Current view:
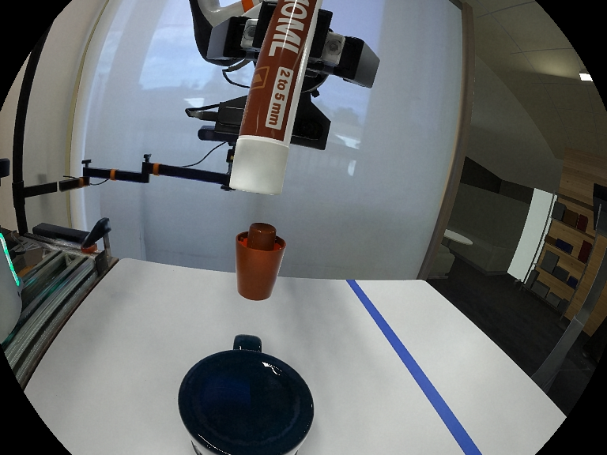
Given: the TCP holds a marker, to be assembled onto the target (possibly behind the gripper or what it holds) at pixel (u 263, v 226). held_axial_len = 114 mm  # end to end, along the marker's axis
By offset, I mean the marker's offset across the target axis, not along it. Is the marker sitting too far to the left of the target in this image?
Yes

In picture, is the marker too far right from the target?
No

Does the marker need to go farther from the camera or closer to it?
Farther from the camera, by 2.4 mm.

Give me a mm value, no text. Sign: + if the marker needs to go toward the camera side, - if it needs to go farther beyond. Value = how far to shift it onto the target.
-2.4

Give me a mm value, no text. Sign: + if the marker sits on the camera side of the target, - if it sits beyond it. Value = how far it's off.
2.4

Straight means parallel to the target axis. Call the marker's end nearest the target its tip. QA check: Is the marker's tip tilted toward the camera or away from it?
The tip is tilted 5.2° toward the camera.

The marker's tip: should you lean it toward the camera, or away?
away

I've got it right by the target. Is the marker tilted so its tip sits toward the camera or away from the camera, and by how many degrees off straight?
Tip toward the camera, 5.2°
